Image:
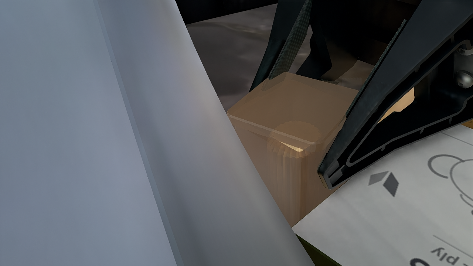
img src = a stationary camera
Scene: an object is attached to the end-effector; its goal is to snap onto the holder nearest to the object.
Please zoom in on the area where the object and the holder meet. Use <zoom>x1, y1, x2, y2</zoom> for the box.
<zoom>200, 26, 440, 266</zoom>
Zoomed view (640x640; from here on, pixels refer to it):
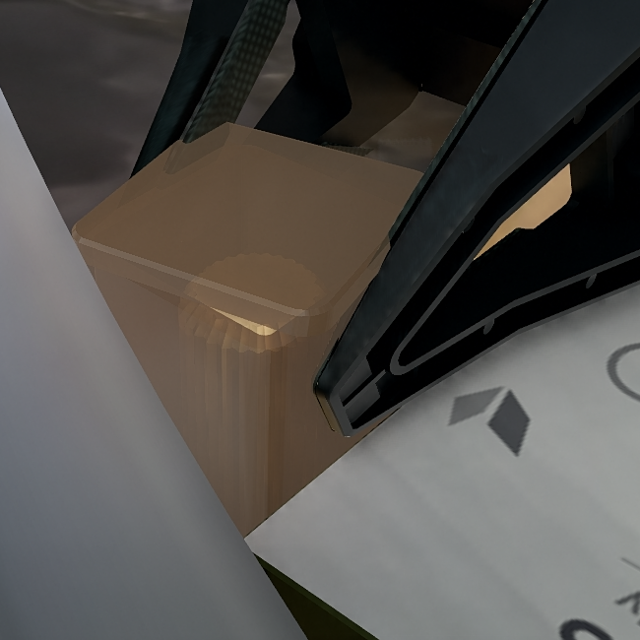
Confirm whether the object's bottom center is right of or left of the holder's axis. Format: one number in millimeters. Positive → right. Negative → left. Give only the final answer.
0.3
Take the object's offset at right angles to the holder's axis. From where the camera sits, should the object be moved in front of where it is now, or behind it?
behind
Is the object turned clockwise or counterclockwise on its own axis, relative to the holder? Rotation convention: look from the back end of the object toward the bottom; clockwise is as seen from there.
counterclockwise
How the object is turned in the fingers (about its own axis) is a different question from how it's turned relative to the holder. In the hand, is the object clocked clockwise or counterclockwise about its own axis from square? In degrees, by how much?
12.5° counterclockwise
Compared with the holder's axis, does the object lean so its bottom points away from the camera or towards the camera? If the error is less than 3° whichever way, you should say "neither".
neither
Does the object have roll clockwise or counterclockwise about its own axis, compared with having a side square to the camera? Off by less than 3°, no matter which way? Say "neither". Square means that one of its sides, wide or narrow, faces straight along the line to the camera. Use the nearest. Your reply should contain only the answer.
clockwise
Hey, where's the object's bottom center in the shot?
(254, 226)
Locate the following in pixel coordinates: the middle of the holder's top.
(252, 233)
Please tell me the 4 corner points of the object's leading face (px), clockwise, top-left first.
(61, 255), (204, 134), (441, 198), (318, 345)
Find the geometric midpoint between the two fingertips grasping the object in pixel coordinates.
(227, 330)
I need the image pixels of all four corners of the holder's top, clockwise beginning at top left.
(59, 240), (240, 136), (451, 226), (268, 360)
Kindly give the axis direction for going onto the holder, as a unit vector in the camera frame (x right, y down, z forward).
[0.08, 0.80, 0.59]
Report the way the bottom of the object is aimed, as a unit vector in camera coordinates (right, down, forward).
[0.07, 0.80, 0.59]
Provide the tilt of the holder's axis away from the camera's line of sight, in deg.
55.6
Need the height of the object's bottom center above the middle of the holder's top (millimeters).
1.8
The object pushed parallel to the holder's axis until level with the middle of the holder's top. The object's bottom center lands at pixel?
(254, 236)
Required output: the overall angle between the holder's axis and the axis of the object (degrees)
0.6
